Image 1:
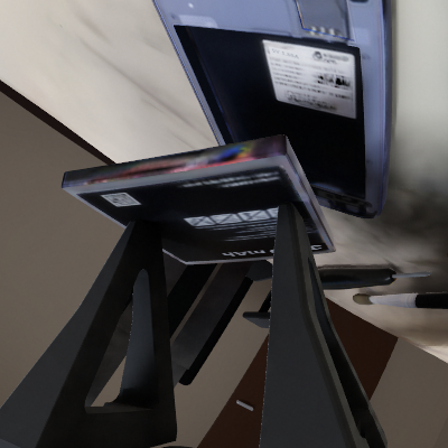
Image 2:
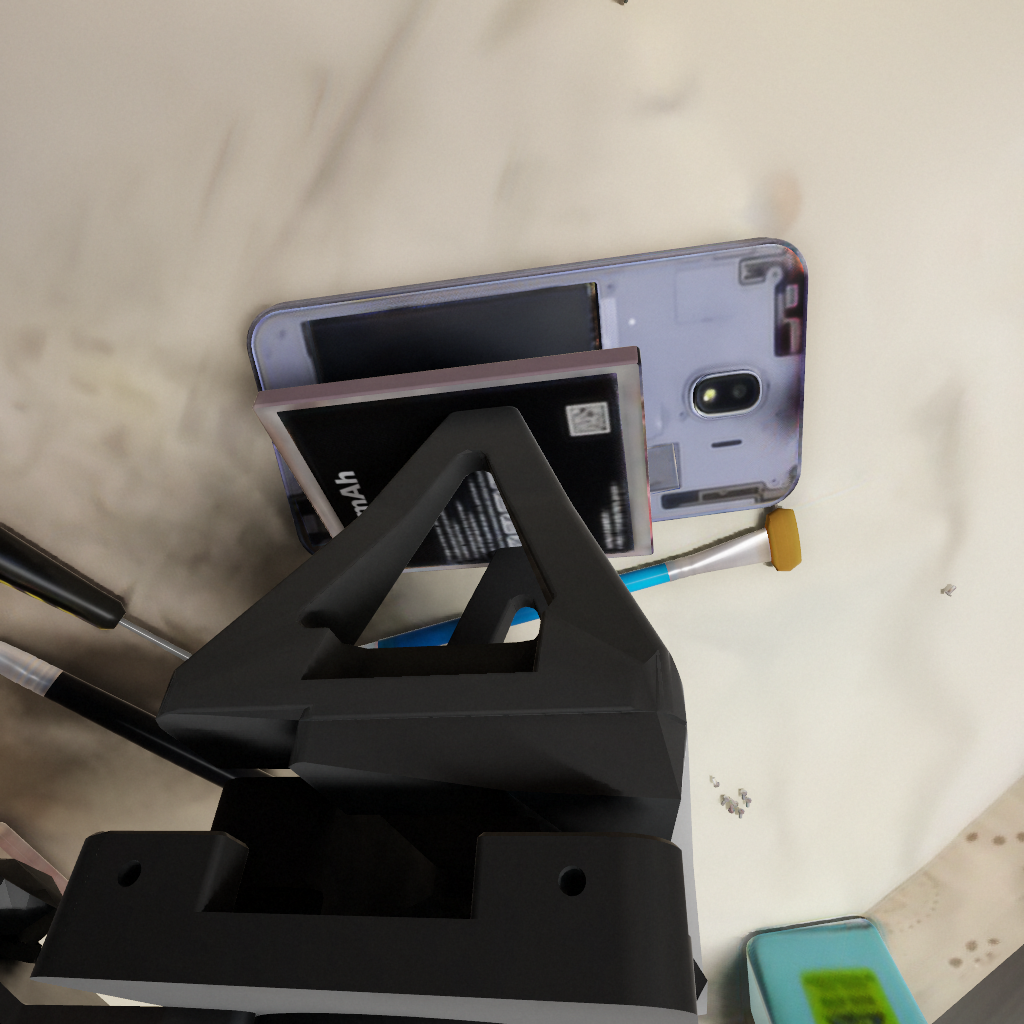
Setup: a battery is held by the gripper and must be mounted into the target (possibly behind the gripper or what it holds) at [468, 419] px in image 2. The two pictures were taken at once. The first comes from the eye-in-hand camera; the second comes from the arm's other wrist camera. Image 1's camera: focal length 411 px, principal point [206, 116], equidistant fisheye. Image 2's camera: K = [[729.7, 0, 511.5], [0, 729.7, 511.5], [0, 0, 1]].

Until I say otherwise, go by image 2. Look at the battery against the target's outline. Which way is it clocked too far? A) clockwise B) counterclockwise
B

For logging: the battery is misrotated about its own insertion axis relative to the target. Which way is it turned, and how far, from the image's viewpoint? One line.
counterclockwise 3.5 degrees

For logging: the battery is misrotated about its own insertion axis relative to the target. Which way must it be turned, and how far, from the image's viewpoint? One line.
clockwise 3.5 degrees

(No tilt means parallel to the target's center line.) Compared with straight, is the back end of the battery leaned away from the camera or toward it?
Away from the camera

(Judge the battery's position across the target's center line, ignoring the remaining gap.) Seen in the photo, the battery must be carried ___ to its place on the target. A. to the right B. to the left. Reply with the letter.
B

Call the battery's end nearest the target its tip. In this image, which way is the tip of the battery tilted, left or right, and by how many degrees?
Right, 3.2 degrees
